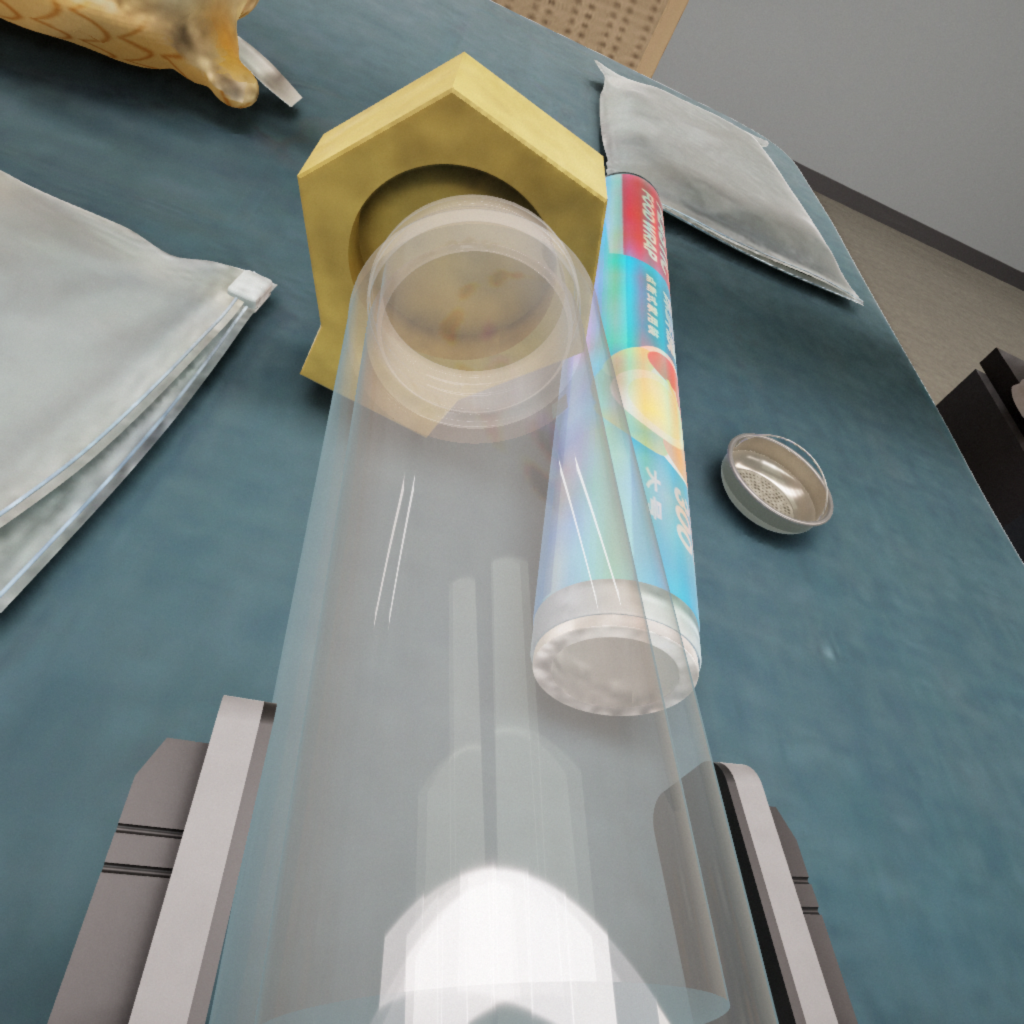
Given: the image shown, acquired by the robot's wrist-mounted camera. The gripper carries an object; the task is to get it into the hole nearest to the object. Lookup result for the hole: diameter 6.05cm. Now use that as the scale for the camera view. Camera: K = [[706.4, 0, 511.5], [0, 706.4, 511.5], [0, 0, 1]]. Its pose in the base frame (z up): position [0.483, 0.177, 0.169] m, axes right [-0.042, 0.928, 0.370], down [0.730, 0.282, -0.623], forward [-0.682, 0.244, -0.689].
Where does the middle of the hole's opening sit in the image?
(452, 272)
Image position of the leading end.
(474, 294)
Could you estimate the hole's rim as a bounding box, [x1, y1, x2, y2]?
[348, 164, 556, 359]
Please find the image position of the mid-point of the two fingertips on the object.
(494, 753)
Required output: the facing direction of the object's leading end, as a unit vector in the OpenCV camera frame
[-0.05, -0.73, 0.68]
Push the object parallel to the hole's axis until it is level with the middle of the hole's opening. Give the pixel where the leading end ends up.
(475, 286)
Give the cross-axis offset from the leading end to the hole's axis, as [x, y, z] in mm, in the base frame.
[-0.1, -7.6, 1.6]
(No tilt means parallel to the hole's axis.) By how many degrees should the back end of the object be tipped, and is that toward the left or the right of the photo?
6°, toward the left.
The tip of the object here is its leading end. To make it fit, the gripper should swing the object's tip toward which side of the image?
Right
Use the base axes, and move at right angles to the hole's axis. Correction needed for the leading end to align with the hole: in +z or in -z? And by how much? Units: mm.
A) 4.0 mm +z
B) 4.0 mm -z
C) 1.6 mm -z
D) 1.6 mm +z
D
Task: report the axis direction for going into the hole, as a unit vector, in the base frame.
[-1.00, 0.01, 0.00]
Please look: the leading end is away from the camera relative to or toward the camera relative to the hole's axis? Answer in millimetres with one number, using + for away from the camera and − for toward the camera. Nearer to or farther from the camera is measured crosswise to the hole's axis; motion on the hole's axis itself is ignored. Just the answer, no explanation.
+2.8
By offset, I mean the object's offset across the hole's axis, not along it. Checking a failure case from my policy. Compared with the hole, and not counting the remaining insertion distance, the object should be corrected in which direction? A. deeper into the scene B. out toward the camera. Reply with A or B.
B
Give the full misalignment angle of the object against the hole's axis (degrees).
6
